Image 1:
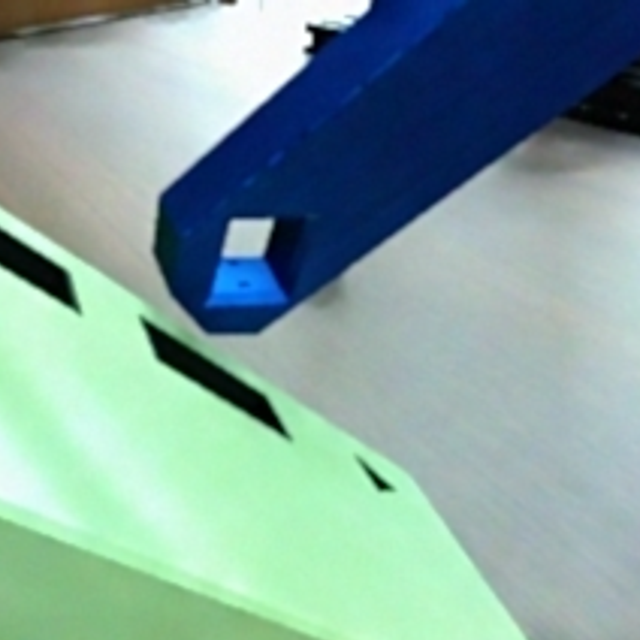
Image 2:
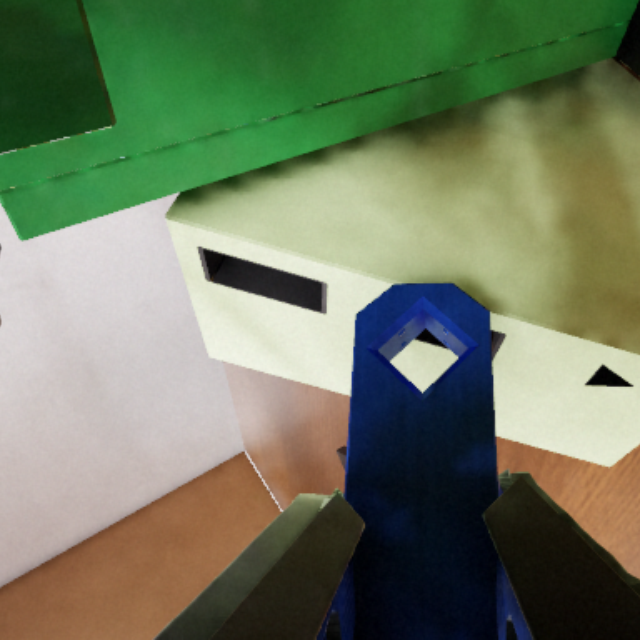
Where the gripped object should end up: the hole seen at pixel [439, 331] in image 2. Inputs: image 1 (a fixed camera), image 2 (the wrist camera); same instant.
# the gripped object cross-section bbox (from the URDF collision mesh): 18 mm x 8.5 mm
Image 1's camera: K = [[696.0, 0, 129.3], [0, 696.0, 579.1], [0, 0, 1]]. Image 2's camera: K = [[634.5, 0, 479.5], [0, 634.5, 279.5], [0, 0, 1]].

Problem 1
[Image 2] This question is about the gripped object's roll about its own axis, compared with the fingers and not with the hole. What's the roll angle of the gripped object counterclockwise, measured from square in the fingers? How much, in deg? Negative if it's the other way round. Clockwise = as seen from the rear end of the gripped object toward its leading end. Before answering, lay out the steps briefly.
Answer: Across its leading end, its midline runs from (385, 297) to (464, 295)
Square in the fingers, that would run from (384, 296) to (464, 296)
So it's rolled about 2° counterclockwise
So: 2
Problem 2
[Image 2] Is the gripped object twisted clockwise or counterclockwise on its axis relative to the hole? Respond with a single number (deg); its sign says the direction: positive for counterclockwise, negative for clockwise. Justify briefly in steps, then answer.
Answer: Across its leading end, its midline runs from (385, 297) to (464, 295)
Matched to the hole, that would run from (384, 293) to (463, 298)
So it's rolled about 10° counterclockwise
So: 10
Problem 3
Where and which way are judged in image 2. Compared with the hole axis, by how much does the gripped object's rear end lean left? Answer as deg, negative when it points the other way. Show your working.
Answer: Leading end at (424, 296)
30 mm back along its center line: (423, 517)
If it were straight, that would be at (361, 505)
The difference has a component of 63.0 px right
At about 8.47 px/mm, that's 63.0 / 8.47 = 7.4 mm
Its rear end leans asin(7.4 / 30) = 14° that way, so its leading end points left
So: -14
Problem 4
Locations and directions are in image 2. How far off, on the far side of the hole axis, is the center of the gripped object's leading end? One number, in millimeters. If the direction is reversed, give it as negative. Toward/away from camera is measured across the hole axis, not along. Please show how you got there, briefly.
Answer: Image 2: leading end at (424, 296), hole at (439, 331)
Image 1: leading end at (179, 294), hole at (218, 380)
Let g be the gap along the axis, d the offset away from image 2's camera, and s the offset to the right in image 2
s ≈ -3.5 mm
In image 2 it looks -4.3 mm out along the axis: 0.87 g + 0.49 d + 0.01 s = -4.3
In image 1 it looks 4.3 mm out along the axis: 0.97 g - 0.21 d + 0.14 s = 4.3
Solving: g = 2.2 mm, d = -12.6 mm
So: -12.6
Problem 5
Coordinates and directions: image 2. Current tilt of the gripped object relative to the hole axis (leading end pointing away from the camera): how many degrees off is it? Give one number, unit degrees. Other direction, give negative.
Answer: -5
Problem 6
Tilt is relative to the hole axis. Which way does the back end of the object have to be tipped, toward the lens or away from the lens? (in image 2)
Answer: Toward the lens
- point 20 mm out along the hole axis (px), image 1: (355, 216)
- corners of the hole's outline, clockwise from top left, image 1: (143, 317), (263, 394), (289, 439), (161, 362)
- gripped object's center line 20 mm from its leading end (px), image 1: (332, 171)
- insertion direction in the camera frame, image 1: [-0.58, 0.62, 0.52]
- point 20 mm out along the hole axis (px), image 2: (406, 449)
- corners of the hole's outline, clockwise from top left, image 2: (385, 300), (501, 333), (488, 359), (380, 329)
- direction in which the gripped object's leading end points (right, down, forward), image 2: [-0.04, -0.88, 0.48]
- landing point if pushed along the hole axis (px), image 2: (428, 284)
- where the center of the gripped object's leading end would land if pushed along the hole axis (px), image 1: (167, 310)
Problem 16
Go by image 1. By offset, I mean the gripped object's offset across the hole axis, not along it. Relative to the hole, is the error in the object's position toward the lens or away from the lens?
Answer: Away from the lens
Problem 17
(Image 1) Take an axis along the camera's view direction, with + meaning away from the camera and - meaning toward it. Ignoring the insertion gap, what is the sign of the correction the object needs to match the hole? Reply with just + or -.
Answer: -
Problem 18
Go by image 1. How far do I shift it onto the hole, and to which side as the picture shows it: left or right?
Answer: 9.3 mm to the right
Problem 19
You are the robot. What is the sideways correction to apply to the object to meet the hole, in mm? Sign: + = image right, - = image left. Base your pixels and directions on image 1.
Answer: +9.3 mm
